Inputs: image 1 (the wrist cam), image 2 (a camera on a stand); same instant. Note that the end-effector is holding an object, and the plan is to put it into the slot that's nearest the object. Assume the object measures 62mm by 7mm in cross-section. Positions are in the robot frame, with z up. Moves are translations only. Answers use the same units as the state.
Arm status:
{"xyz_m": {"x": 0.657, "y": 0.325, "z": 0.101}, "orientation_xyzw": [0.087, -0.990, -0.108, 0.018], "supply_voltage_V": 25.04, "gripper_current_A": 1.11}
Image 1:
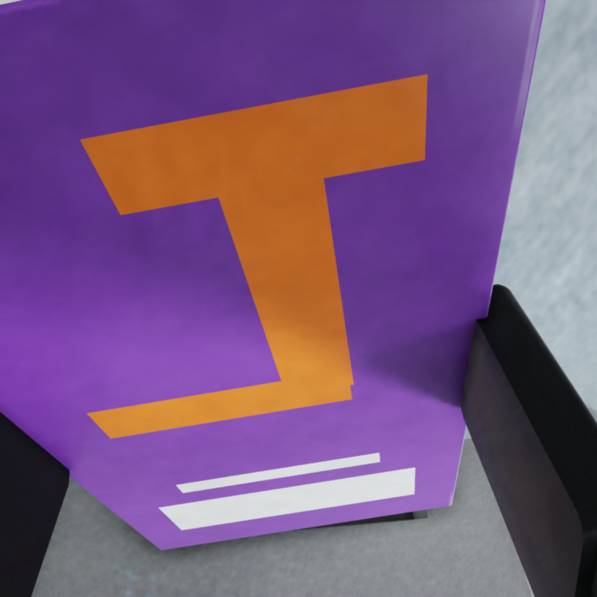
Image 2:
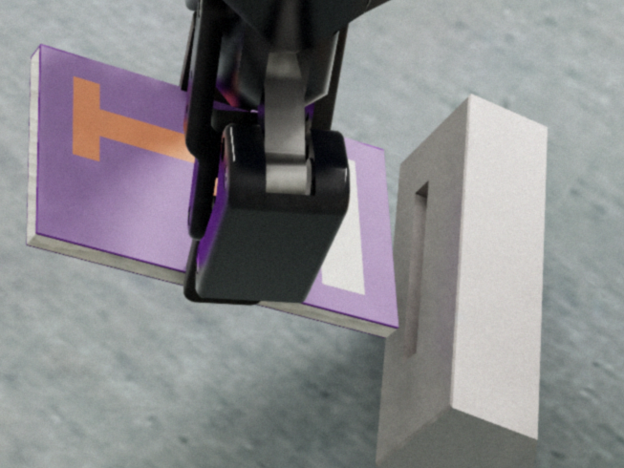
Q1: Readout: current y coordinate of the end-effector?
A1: 0.325

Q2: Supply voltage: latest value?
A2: 25.04 V
